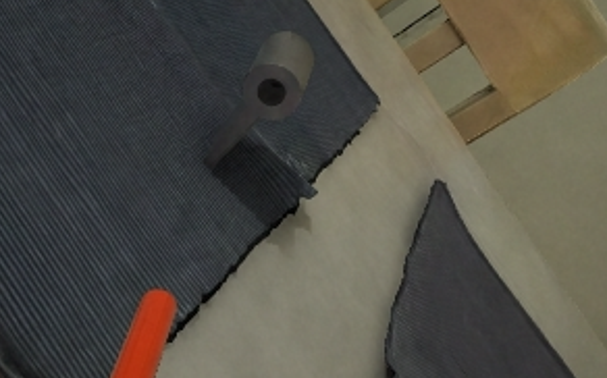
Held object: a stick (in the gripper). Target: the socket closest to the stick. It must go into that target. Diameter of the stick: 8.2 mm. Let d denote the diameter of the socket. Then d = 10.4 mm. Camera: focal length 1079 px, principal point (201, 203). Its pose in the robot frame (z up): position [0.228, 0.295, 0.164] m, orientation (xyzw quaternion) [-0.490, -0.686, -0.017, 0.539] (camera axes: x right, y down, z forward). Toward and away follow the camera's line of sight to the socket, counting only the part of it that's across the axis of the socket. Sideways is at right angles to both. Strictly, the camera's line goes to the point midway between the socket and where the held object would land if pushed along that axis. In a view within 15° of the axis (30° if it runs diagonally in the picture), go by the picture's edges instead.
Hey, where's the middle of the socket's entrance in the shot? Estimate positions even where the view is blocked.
(271, 92)
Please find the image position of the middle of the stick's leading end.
(159, 304)
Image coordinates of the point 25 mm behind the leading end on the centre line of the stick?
(136, 366)
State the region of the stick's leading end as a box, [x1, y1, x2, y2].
[140, 288, 177, 320]
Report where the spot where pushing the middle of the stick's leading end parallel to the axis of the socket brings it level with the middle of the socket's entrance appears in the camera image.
(270, 68)
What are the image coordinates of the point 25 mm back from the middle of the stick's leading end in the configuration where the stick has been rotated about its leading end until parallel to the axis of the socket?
(128, 368)
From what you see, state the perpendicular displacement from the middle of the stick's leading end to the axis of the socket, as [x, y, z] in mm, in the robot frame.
[2.9, 6.6, -5.3]
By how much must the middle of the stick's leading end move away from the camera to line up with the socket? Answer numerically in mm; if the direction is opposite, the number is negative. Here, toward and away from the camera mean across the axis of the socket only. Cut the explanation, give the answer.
8.1
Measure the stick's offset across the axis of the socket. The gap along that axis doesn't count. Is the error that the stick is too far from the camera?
No
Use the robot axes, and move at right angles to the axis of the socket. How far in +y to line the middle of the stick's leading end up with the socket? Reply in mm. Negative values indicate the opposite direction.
6.6
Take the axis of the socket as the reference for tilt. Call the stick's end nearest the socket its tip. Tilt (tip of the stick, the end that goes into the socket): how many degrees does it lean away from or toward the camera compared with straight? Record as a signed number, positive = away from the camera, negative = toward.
3°
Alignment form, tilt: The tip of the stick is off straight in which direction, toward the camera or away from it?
The tip is off straight by 3° away from the camera.
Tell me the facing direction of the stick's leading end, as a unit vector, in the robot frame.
[-0.92, 0.38, -0.07]
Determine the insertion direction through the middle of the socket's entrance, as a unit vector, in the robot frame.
[-0.92, 0.40, 0.00]
